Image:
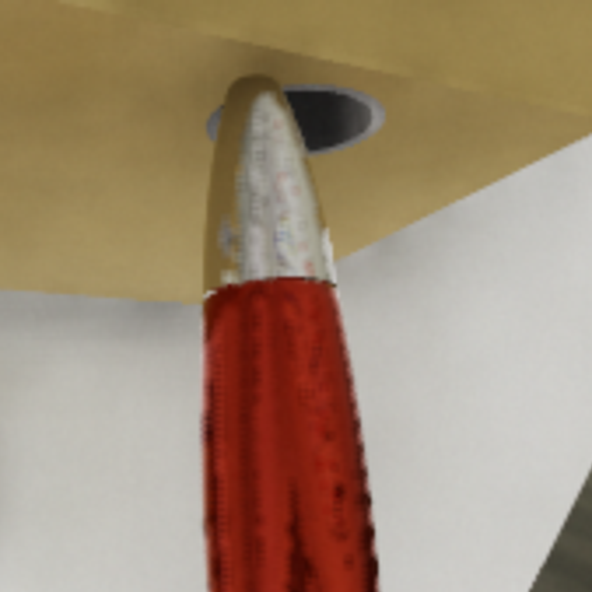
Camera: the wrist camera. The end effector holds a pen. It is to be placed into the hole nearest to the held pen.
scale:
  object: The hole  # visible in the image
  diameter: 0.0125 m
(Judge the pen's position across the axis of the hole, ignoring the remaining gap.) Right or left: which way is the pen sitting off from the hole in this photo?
left
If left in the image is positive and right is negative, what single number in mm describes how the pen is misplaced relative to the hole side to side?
+3.0 mm
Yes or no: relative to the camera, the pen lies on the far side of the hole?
No
